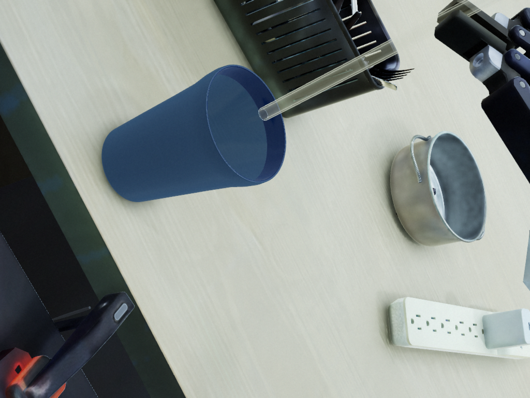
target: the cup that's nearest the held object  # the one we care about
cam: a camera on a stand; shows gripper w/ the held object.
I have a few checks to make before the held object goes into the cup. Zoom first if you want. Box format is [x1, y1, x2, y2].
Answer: [160, 0, 350, 190]
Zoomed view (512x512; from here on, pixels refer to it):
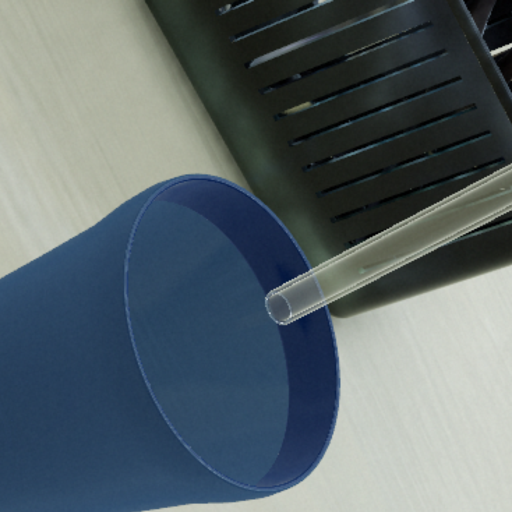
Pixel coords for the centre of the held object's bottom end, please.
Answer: [278, 308]
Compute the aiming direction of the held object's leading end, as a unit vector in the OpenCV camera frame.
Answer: [-0.68, 0.29, 0.68]
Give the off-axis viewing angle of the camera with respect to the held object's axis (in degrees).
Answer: 49°
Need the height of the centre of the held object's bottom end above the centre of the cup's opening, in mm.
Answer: 17 mm
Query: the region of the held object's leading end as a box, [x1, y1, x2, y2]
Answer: [264, 290, 292, 325]
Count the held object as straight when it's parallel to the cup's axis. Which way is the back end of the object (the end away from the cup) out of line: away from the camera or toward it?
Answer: Toward it
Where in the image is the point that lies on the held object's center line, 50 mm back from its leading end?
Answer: [418, 235]
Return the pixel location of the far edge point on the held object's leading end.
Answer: [289, 303]
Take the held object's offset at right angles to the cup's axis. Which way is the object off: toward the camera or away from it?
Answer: Toward the camera, 3 mm.
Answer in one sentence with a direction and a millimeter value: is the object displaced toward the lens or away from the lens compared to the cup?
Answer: It is displaced 3 mm toward the lens.
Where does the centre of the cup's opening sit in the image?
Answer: [237, 332]
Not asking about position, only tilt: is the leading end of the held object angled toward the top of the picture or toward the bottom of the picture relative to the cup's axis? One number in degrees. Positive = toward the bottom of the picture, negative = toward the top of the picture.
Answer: 6
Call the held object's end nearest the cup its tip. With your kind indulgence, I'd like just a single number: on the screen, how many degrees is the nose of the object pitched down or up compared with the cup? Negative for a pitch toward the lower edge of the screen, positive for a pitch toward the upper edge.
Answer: -6°
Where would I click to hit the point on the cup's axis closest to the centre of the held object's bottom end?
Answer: [287, 314]
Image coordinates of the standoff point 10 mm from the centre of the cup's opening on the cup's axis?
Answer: [266, 321]
